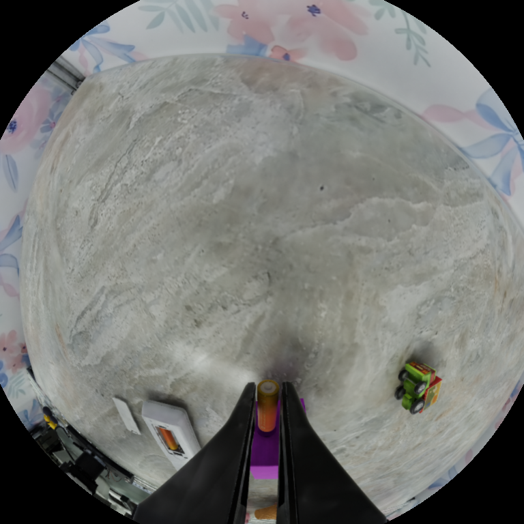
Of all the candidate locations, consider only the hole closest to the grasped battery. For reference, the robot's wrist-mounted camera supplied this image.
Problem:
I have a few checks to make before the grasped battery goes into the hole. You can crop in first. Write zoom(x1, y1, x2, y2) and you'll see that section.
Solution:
zoom(210, 360, 310, 460)
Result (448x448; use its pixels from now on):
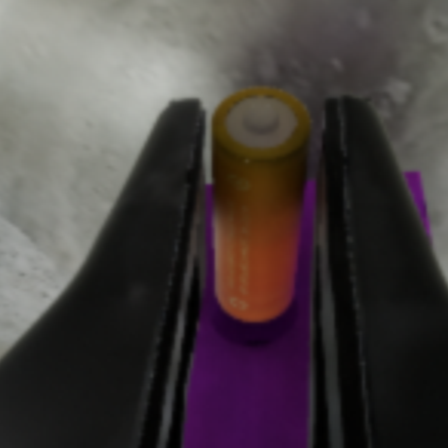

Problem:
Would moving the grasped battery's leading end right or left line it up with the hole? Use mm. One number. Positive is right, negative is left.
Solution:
-0.5

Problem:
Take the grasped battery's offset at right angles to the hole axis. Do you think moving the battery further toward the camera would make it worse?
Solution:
Yes

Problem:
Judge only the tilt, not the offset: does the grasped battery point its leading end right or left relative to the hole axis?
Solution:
Left

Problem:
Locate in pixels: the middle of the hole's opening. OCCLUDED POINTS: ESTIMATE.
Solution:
(253, 309)

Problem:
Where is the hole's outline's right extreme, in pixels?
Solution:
(298, 304)

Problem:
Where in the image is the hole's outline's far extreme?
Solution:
(249, 274)

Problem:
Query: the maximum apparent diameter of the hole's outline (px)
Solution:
91

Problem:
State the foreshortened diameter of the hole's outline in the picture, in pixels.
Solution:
72

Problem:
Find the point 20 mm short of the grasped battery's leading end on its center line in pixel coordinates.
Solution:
(257, 226)

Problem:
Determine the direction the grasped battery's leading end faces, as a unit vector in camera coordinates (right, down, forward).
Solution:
[0.00, 0.96, 0.29]

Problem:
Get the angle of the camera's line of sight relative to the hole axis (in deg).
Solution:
26

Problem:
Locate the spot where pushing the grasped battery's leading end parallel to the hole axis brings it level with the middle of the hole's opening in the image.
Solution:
(258, 320)
